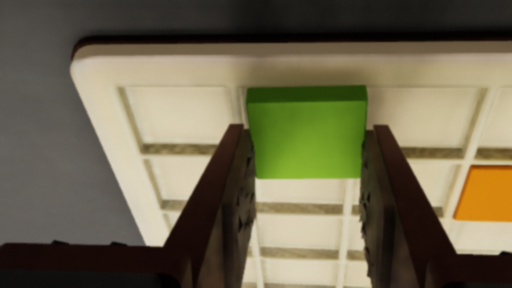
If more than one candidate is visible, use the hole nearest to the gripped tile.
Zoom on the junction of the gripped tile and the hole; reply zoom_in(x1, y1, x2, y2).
zoom_in(130, 0, 400, 270)
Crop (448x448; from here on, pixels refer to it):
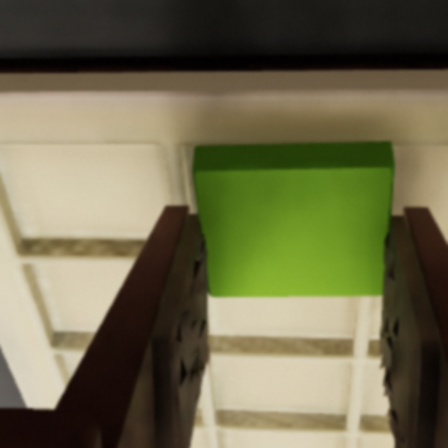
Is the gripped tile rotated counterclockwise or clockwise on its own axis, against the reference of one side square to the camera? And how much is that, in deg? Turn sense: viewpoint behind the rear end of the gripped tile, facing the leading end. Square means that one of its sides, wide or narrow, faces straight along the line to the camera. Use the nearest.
2° counterclockwise
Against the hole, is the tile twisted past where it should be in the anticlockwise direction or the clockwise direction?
anticlockwise
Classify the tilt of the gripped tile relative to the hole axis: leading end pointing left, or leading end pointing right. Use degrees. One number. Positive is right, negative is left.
-1
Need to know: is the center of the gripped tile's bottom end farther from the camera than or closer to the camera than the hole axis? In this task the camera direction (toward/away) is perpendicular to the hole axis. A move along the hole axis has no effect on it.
Closer
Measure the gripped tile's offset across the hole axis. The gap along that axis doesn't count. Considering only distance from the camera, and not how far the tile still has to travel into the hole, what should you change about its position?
Move it farther from the camera
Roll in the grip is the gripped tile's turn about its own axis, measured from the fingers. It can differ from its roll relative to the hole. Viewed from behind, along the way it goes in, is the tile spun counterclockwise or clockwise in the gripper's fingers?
counterclockwise
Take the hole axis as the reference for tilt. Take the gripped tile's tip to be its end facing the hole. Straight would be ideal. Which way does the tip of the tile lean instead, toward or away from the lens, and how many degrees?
Away from the lens, 6°
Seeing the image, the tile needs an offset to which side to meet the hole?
The left
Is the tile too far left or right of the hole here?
right
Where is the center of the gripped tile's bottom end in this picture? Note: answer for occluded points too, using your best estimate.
[294, 213]
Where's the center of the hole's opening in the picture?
[276, 206]
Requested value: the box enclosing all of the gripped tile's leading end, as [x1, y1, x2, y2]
[193, 140, 393, 276]
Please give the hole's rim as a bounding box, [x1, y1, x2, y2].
[178, 142, 374, 262]
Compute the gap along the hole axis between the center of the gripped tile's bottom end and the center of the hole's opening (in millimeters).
5.1
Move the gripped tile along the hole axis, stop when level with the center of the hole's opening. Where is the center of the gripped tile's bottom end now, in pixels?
[295, 186]
